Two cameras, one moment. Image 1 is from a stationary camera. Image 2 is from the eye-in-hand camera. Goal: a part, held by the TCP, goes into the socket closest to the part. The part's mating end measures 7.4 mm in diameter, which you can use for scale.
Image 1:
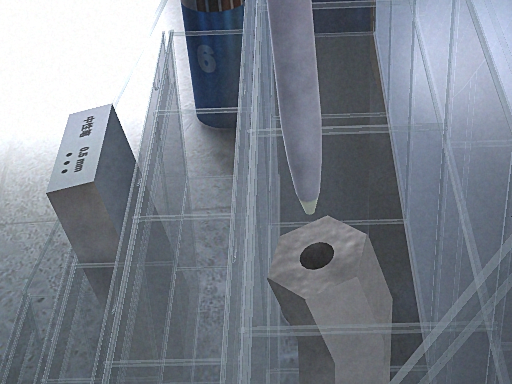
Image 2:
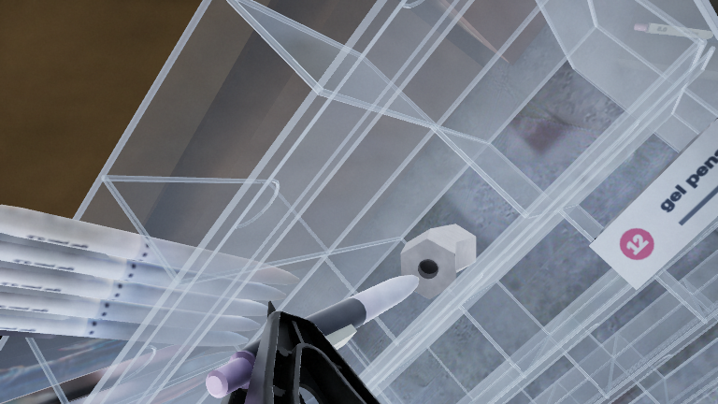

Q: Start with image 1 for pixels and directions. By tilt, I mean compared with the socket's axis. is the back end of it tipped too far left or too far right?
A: right

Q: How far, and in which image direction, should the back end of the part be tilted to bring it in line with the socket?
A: 14° to the left

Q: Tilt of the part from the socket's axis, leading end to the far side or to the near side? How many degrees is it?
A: near side, 2 deg

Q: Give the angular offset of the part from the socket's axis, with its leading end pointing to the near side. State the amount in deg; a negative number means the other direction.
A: +2

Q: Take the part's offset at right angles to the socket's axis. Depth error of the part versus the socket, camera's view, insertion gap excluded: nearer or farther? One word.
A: farther

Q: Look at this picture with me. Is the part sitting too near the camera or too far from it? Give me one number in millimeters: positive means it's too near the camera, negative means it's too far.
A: -4 mm
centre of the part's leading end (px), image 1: (309, 211)
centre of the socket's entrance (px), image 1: (316, 255)
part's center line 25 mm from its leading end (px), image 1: (302, 138)
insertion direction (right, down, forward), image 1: [0.32, 0.68, 0.66]
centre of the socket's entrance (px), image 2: (428, 269)
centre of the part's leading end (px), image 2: (416, 279)
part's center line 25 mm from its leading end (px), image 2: (398, 288)
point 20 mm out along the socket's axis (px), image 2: (425, 279)
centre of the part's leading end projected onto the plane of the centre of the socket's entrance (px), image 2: (418, 272)
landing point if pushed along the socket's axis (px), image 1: (322, 241)

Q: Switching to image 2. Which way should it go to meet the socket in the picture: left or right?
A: Right

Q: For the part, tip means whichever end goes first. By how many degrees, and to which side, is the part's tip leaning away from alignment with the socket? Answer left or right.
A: 13 degrees, right

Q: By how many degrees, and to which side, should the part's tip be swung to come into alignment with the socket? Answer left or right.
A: 13 degrees, left
